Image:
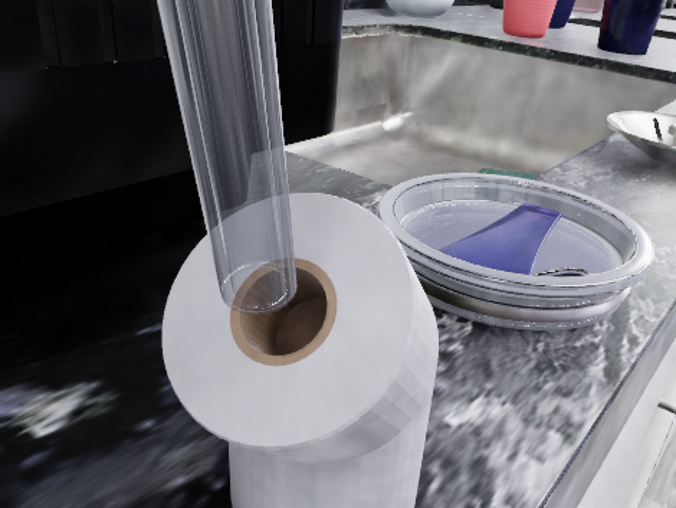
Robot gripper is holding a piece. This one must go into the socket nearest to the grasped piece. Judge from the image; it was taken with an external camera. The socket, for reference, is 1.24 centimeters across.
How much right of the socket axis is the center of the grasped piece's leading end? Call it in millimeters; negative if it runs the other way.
0
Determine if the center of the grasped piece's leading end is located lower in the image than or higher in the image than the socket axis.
higher
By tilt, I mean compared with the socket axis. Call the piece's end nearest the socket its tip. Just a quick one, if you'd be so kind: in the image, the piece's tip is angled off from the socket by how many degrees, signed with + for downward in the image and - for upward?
+23.2°
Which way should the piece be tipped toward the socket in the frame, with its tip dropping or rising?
rising
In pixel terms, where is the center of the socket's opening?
(282, 310)
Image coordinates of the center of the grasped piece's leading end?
(259, 287)
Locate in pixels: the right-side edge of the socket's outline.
(327, 306)
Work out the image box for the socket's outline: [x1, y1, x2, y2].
[239, 267, 327, 355]
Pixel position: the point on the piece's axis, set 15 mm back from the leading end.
(244, 189)
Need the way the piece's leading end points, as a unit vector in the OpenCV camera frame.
[-0.04, 0.70, 0.71]
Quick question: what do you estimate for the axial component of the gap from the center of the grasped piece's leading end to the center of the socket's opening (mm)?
7
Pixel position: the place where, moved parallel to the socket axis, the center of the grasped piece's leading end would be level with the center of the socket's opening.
(281, 305)
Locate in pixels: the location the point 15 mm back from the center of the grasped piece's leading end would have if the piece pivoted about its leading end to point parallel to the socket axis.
(198, 235)
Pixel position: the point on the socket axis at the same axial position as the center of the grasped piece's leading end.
(260, 291)
